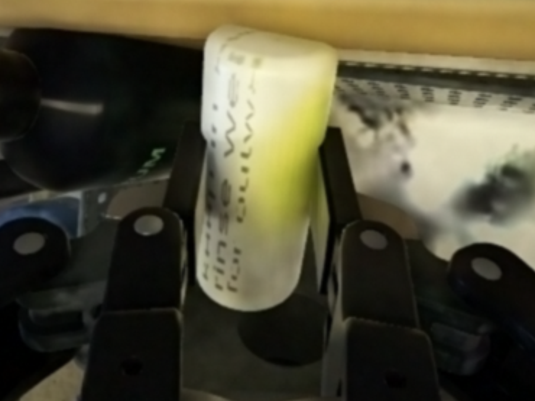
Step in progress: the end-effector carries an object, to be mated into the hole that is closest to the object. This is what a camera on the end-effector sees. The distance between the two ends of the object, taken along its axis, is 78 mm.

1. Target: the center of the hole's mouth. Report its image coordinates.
(286, 325)
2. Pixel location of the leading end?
(246, 275)
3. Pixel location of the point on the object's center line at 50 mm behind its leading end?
(259, 137)
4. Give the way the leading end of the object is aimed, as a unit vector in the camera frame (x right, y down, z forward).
[-0.08, 0.87, 0.48]
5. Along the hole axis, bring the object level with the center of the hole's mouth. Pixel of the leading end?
(242, 328)
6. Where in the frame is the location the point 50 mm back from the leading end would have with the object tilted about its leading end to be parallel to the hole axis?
(258, 127)
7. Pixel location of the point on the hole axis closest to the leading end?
(293, 273)
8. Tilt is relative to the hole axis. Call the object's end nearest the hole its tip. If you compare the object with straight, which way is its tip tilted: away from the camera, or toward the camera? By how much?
Away from the camera, 6 degrees
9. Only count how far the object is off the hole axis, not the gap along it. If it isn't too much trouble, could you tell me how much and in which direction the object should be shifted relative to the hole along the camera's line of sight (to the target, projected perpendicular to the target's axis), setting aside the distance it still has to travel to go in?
3.5 mm away from the camera
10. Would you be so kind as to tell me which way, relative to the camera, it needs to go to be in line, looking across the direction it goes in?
Away from the camera
